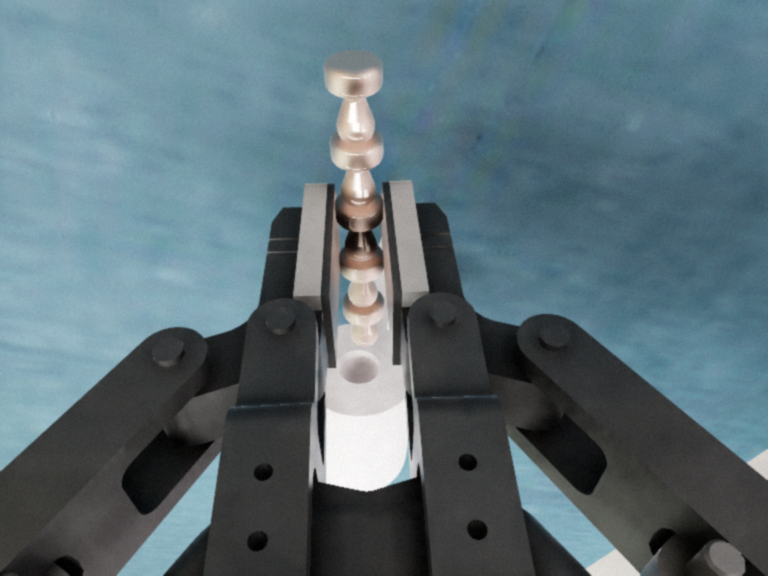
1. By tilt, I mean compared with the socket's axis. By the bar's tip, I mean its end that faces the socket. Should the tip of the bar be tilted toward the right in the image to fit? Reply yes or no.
no
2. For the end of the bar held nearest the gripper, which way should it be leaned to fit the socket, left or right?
right
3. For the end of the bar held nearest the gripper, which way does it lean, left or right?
left
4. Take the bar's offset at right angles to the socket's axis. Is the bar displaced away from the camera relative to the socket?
Yes
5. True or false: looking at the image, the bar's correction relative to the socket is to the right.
False
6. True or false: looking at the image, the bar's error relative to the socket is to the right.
True
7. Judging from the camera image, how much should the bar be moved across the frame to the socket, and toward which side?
1 mm toward the left
